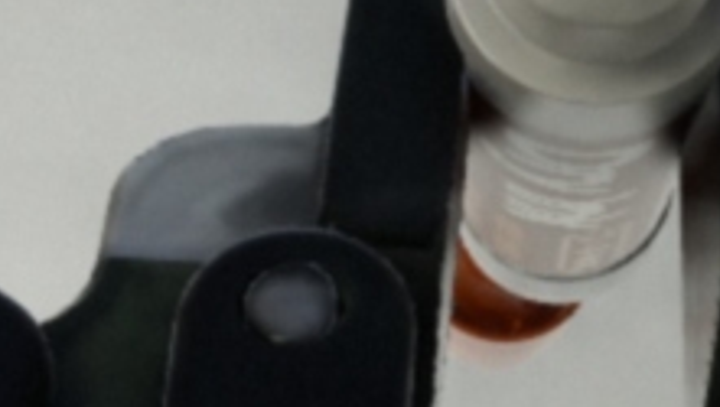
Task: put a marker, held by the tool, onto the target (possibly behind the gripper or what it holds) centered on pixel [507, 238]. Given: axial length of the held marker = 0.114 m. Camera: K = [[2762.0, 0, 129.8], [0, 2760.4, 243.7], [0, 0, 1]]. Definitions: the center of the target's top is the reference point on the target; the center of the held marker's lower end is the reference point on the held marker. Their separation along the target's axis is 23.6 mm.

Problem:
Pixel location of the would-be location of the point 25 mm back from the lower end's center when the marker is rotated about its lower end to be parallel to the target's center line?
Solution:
(578, 126)
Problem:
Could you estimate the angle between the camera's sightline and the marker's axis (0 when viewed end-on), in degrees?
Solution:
9
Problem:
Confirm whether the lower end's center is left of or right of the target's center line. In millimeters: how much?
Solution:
3.4 mm right
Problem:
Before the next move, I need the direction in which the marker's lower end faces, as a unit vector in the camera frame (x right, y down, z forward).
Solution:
[0.13, 0.13, 0.98]
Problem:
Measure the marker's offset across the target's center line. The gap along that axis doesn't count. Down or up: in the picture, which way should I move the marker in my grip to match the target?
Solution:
up
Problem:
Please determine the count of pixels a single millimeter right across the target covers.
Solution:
10.5
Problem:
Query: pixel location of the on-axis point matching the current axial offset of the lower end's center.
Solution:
(519, 178)
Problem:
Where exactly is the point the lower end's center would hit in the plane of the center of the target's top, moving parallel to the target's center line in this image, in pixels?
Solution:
(543, 260)
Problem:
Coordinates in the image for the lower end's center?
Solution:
(558, 201)
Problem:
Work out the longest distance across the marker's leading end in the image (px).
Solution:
209
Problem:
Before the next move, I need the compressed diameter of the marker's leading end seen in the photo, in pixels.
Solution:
202
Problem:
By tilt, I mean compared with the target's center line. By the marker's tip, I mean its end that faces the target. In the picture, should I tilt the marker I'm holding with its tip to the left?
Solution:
Yes
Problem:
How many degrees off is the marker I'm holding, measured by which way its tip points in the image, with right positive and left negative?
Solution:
2°
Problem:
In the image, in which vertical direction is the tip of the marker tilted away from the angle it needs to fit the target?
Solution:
Up
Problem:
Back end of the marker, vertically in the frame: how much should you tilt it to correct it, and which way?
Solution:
5°, up
